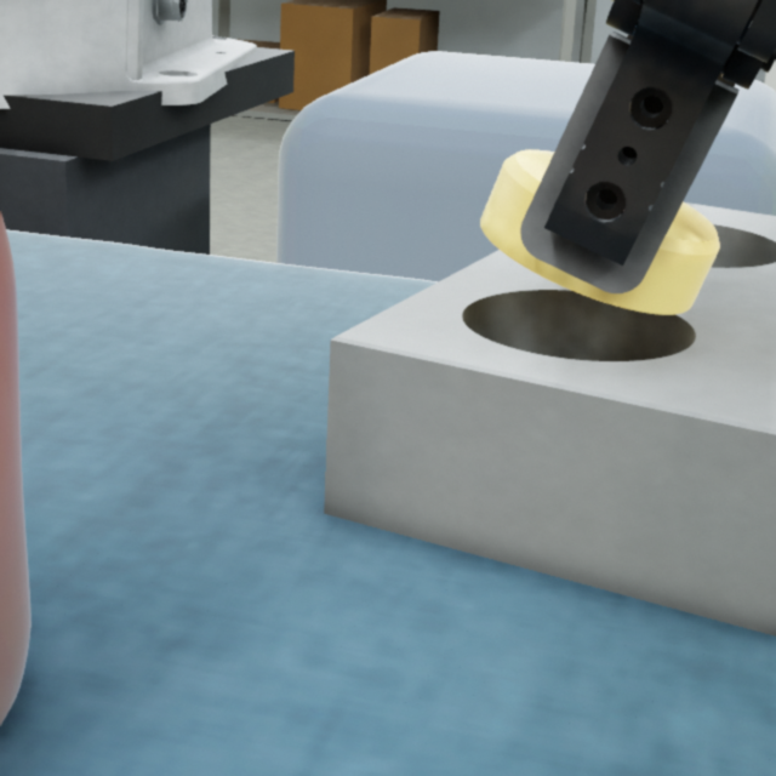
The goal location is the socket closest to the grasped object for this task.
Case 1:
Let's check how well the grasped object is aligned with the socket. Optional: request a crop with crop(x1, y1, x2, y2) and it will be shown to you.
crop(396, 120, 776, 500)
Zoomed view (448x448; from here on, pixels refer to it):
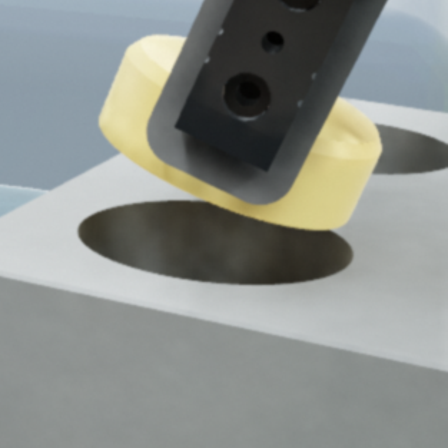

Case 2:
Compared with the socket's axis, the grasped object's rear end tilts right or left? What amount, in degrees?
Right, 15°

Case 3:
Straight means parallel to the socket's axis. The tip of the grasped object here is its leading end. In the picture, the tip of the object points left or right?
left

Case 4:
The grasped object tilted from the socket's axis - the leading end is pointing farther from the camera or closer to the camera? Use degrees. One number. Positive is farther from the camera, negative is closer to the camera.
1

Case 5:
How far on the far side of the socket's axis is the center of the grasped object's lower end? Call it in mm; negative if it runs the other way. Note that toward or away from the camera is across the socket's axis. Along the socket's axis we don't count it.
0

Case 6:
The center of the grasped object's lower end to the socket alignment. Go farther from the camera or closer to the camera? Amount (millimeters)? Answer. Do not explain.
0 mm

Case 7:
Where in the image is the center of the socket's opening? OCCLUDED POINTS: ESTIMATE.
(214, 239)

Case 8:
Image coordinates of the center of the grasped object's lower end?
(222, 170)

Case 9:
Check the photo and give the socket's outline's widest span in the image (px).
276 px

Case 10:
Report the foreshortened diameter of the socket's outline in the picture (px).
80 px

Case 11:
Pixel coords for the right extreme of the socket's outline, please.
(354, 252)

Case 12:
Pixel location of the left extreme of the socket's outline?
(78, 227)

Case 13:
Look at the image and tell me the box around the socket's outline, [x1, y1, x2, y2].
[77, 200, 353, 284]

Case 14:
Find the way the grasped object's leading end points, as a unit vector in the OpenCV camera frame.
[-0.31, 0.87, 0.38]

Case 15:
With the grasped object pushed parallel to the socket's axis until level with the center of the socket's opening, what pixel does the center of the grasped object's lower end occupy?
(216, 239)

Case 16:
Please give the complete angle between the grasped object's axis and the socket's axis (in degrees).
15°

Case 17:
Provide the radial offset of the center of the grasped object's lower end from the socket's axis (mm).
0 mm
